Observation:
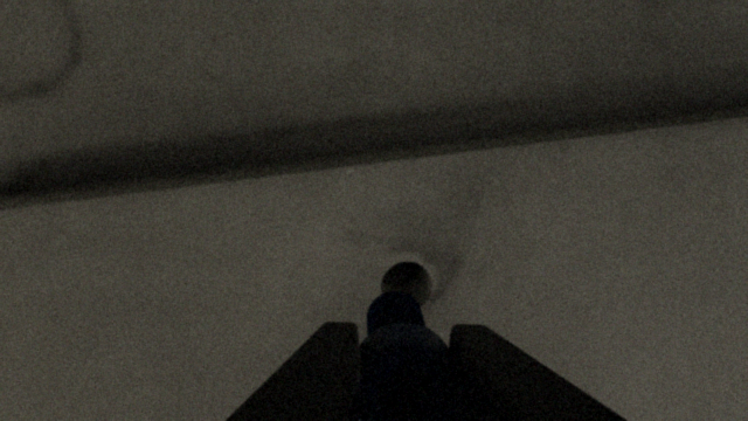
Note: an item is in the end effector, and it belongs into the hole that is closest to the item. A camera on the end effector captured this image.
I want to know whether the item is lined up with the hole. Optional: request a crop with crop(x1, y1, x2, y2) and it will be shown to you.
crop(230, 131, 520, 421)
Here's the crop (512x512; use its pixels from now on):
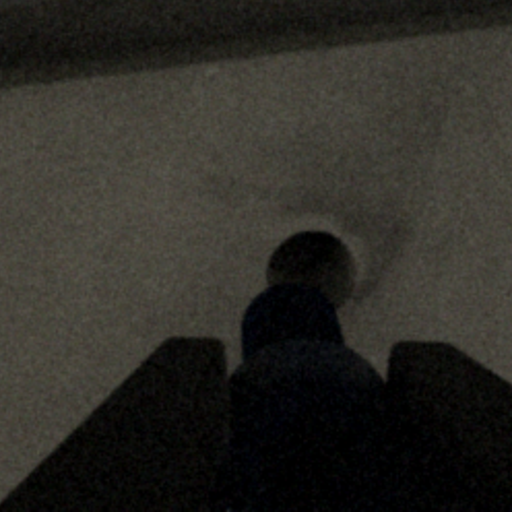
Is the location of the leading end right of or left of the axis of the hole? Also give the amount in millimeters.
left, 3.5 mm
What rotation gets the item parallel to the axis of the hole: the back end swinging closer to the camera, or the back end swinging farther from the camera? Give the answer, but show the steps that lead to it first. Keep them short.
Leading end at (289, 326)
20 mm back along its center line: (304, 419)
If it were straight, that would be at (320, 422)
The difference has a component of 7.8 px closer to the camera
At about 13.03 px/mm, that's 7.8 / 13.03 = 0.6 mm
Its back end leans asin(0.6 / 20) = 2° that way, so its leading end points farther from the camera
So: farther
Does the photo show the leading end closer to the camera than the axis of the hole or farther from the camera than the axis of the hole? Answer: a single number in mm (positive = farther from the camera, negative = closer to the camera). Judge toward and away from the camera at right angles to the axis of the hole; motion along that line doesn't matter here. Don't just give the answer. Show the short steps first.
Leading end at (289, 326), hole at (312, 274)
Gap along the axis ≈ 25.6 mm
Pushed straight in, it lands at (261, 239)
Its miss has a component of 50.4 px closer to the camera
Scale that way ≈ 9.53 px/mm
Offset = 50.4 / 9.53 = 5.3 mm
So: -5.3
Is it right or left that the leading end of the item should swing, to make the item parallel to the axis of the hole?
left
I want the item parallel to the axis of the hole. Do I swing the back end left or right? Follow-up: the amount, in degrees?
right, 3°
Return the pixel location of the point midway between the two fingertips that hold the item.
(286, 409)
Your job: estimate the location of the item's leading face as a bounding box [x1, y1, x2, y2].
[240, 280, 338, 372]
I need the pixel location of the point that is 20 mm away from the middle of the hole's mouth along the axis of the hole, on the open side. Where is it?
(340, 344)
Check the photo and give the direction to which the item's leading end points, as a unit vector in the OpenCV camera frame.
[-0.03, -0.21, 0.98]
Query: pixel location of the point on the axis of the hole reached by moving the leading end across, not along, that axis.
(349, 368)
